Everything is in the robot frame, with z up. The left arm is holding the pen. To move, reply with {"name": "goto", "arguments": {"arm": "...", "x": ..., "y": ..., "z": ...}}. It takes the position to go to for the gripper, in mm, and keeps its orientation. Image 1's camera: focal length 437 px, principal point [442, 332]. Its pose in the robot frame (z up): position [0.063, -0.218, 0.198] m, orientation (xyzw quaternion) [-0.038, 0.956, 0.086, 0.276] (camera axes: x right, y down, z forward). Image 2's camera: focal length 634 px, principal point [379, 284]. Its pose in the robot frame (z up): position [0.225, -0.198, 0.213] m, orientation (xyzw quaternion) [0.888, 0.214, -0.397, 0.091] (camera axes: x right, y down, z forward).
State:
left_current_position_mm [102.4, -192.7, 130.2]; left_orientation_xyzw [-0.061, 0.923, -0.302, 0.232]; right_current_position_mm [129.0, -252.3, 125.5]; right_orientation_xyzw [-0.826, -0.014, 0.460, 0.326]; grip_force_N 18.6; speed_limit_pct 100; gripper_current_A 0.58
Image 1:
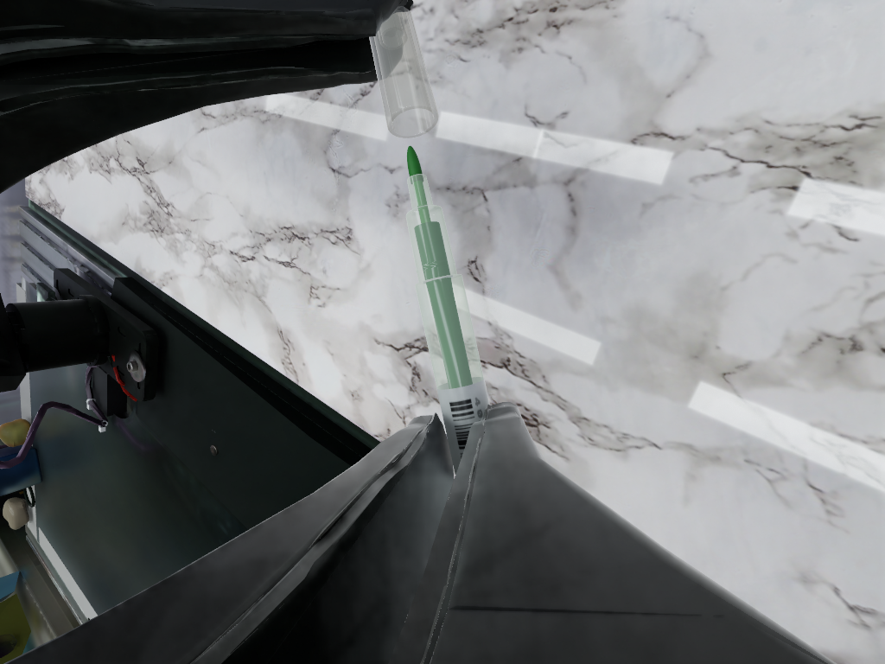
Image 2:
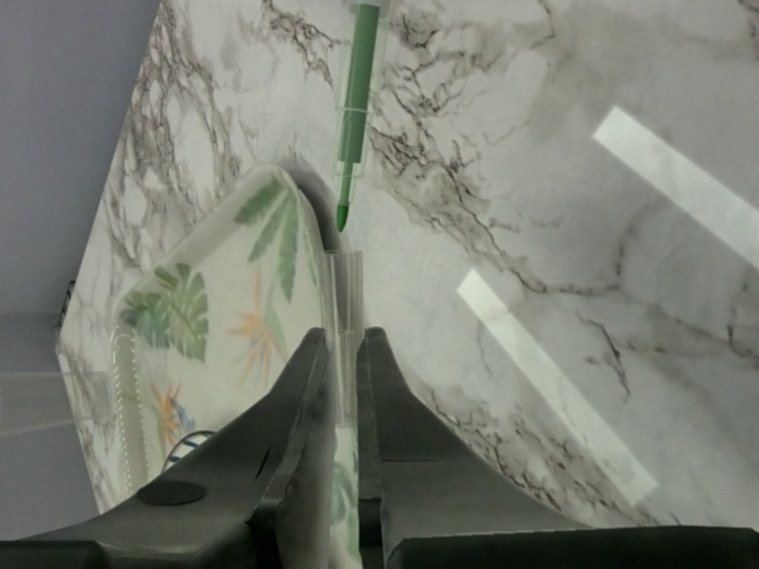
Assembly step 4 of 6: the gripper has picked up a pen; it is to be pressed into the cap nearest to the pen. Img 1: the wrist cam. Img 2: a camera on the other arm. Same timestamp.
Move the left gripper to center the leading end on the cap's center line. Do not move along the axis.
{"name": "goto", "arguments": {"arm": "left", "x": 101.0, "y": -193.1, "z": 129.2}}
